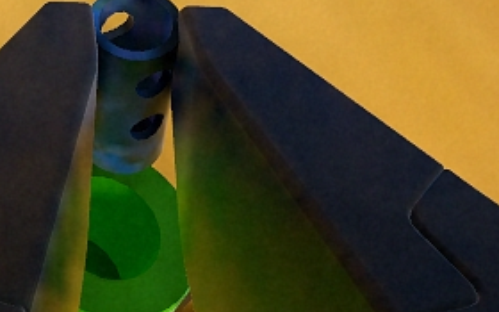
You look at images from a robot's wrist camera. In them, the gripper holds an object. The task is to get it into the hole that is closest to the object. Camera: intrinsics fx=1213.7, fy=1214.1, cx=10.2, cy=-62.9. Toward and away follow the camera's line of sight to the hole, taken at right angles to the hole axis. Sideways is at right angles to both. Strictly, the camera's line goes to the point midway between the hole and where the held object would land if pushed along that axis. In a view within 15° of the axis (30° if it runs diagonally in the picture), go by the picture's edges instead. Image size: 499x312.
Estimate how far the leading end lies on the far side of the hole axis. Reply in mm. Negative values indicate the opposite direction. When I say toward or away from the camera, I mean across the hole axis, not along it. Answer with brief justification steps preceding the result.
Leading end at (120, 139), hole at (106, 226)
Gap along the axis ≈ 2.5 mm
Pushed straight in, it lands at (112, 153)
Its miss has a component of 64.7 px farther from the camera
Scale that way ≈ 8.07 px/mm
Offset = 64.7 / 8.07 = 8.0 mm
Final answer: 8.0
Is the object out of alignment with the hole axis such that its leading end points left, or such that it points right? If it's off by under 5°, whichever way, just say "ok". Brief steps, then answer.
Leading end at (120, 139)
10 mm back along its center line: (128, 77)
If it were straight, that would be at (157, 79)
The difference has a component of 24.9 px left
At about 10.84 px/mm, that's 24.9 / 10.84 = 2.3 mm
Its rear end leans asin(2.3 / 10) = 13° that way, so its leading end points right
Final answer: Right
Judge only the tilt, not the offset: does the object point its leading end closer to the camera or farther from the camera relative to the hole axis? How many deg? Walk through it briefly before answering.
Leading end at (120, 139)
10 mm back along its center line: (128, 77)
If it were straight, that would be at (157, 79)
The difference has a component of 11.0 px closer to the camera
At about 7.77 px/mm, that's 11.0 / 7.77 = 1.4 mm
Its rear end leans asin(1.4 / 10) = 8° that way, so its leading end points farther from the camera
Final answer: Farther, 8°
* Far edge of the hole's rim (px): (130, 187)
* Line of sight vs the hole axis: 37°
